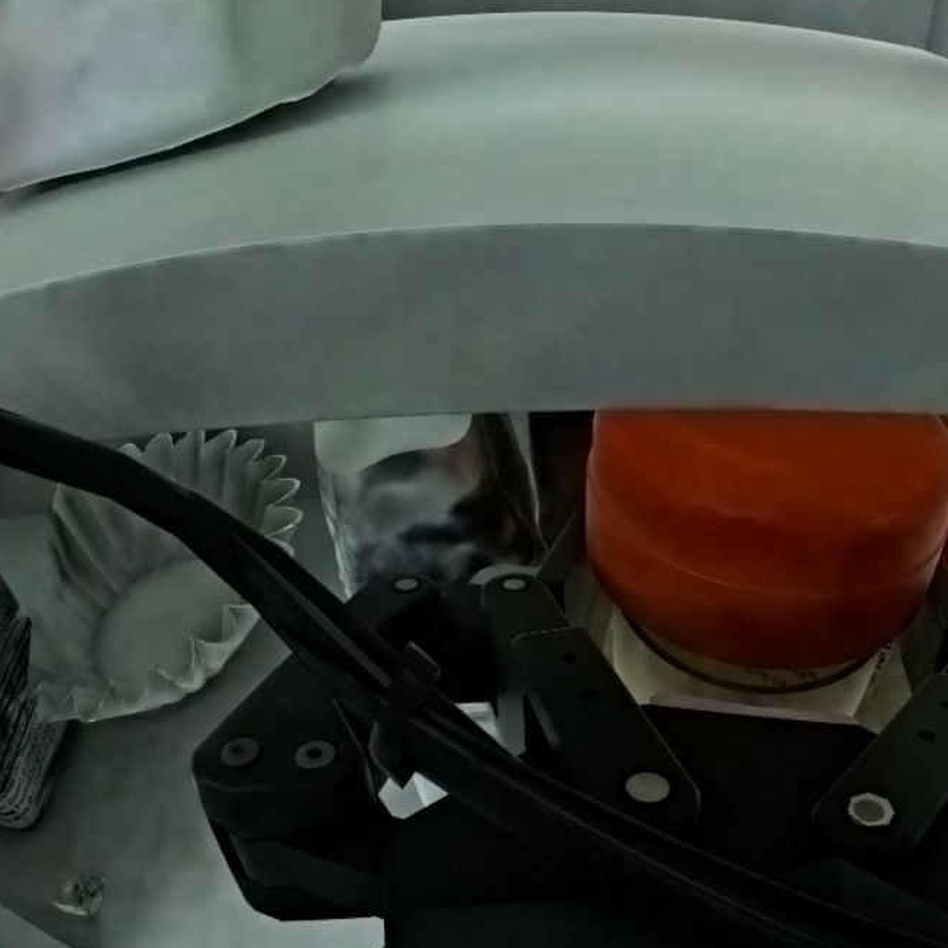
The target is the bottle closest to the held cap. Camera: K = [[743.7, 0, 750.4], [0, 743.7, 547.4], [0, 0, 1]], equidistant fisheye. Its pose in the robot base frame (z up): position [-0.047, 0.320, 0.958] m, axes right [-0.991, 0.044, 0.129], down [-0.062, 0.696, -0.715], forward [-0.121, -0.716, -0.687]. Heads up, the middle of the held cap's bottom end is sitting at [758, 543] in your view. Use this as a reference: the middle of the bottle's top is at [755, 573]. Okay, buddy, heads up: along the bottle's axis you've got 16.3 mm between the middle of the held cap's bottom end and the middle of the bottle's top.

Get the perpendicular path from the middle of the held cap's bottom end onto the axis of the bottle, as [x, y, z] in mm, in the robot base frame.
[-1.8, -6.6, 0.0]
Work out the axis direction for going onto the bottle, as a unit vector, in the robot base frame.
[0.00, 0.00, -1.00]
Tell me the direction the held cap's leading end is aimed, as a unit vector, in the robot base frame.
[0.02, 0.11, -0.99]
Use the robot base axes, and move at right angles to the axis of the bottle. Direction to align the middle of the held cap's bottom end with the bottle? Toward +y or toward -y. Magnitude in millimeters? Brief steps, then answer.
Move to the right ≈ 0.5 mm, along [-0.98, 0.18, 0.00]
Move away from the viewer ≈ 6.8 mm, along [-0.18, -0.98, 0.00]
y: 0.5 × 0.18 + 6.8 × -0.98 = -6.6 mm
Final answer: -y, 6.6 mm
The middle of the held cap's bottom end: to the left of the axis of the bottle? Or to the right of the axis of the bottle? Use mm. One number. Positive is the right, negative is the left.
-0.5
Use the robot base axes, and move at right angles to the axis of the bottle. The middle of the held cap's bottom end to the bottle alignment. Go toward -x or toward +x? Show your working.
Move to the right ≈ 0.5 mm, along [-0.98, 0.18, 0.00]
Move away from the viewer ≈ 6.8 mm, along [-0.18, -0.98, 0.00]
x: 0.5 × -0.98 + 6.8 × -0.18 = -1.7 mm
Final answer: -x
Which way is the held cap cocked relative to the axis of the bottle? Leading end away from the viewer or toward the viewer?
Toward
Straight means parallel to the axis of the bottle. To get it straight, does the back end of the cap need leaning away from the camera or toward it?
Toward the camera
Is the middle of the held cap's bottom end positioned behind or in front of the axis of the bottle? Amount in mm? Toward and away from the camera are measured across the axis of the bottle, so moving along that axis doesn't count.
In front, 6.8 mm
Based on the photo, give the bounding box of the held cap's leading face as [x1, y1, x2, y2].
[585, 453, 924, 671]
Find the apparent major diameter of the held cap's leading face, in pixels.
343 px
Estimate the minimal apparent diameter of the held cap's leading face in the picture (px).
211 px
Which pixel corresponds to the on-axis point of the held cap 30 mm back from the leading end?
[781, 420]
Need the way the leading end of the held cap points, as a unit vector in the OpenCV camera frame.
[-0.14, 0.79, 0.60]
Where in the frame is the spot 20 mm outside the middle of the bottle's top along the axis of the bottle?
[767, 510]
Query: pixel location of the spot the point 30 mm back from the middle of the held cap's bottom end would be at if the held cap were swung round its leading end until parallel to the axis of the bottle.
[780, 429]
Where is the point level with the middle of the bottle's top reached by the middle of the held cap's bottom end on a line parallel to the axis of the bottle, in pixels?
[749, 593]
